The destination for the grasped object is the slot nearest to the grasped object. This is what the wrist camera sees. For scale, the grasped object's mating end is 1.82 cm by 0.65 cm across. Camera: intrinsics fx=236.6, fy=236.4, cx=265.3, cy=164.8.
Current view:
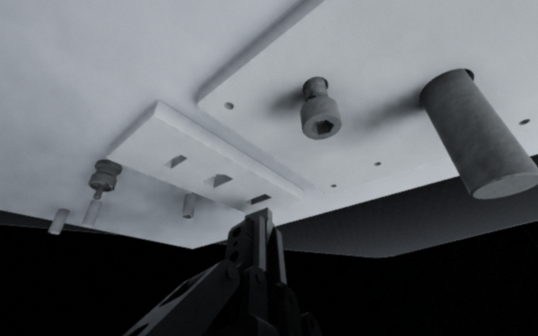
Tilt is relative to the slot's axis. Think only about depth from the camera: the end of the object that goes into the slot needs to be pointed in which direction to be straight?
Toward the camera
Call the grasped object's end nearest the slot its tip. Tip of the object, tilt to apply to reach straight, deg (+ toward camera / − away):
21°
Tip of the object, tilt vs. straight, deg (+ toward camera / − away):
-21°
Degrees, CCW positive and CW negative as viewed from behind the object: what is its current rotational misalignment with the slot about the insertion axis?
-10°
